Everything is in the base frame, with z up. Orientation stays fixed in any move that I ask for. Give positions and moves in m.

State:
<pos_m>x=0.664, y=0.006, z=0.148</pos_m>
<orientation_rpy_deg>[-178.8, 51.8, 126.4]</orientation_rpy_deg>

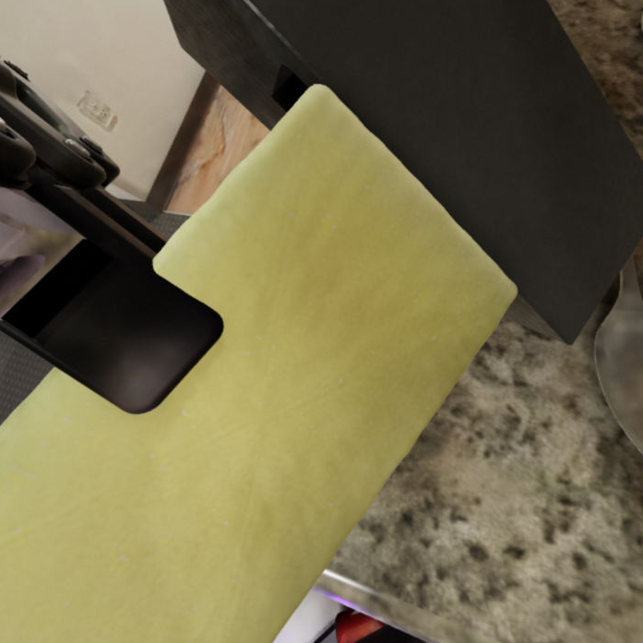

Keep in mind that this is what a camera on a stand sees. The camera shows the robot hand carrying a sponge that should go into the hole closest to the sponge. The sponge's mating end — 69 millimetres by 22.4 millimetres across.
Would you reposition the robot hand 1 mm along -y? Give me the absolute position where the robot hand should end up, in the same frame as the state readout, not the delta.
x=0.664, y=0.005, z=0.148
